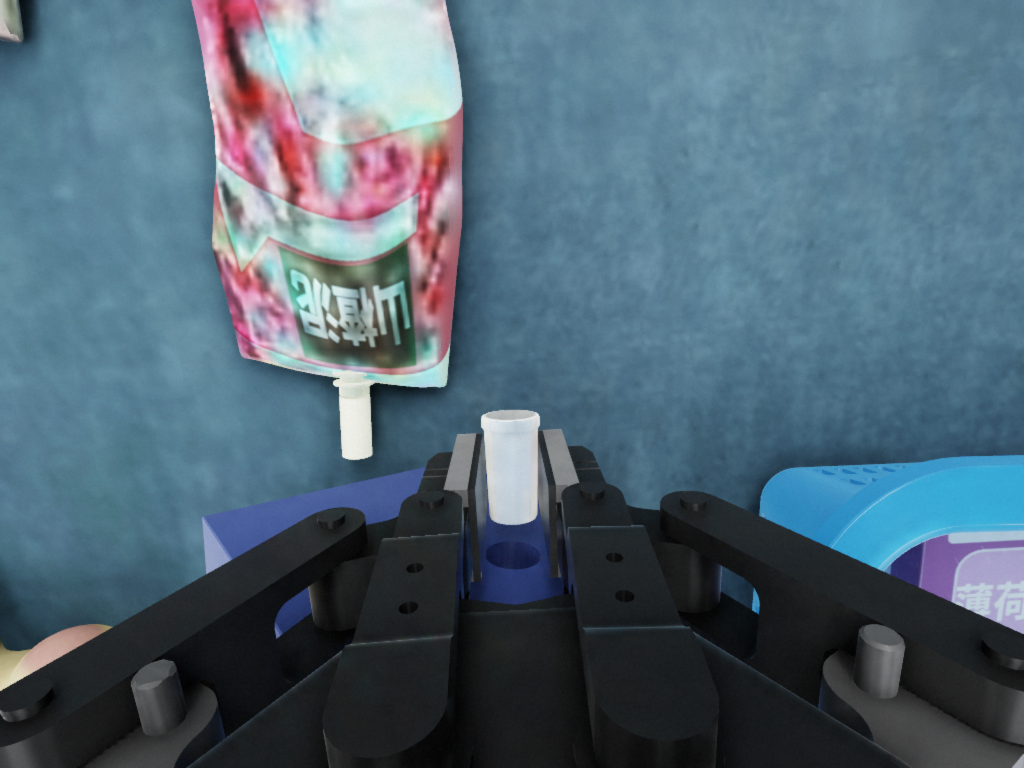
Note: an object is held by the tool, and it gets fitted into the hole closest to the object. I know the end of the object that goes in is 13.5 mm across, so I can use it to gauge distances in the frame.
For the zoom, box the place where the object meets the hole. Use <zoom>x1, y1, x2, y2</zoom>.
<zoom>380, 360, 670, 650</zoom>
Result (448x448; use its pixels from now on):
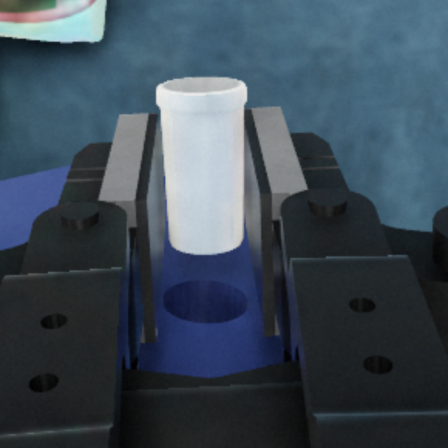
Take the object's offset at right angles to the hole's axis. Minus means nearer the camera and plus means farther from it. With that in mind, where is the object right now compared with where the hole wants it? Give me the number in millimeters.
-1.8 mm
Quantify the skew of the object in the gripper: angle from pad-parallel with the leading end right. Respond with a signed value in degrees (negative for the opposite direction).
-1
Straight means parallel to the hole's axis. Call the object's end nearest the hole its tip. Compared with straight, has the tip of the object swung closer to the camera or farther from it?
closer
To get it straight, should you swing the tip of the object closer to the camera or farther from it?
farther
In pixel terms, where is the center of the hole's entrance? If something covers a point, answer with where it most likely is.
(205, 300)
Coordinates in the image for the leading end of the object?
(206, 242)
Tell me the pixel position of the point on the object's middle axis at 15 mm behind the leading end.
(203, 157)
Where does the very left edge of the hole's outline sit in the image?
(161, 298)
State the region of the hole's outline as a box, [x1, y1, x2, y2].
[161, 280, 248, 323]
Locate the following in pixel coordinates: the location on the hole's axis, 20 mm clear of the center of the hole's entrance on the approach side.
(210, 194)
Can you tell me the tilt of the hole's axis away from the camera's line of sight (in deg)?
62
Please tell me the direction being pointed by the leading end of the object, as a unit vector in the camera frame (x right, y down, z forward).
[0.03, 0.99, 0.15]
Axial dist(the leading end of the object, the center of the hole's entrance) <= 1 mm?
No
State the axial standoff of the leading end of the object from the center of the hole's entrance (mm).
12.0
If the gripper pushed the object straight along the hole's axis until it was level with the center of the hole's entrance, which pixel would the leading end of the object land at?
(203, 305)
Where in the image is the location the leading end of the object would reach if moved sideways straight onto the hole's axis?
(208, 237)
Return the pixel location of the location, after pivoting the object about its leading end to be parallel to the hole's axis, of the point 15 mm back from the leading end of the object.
(210, 159)
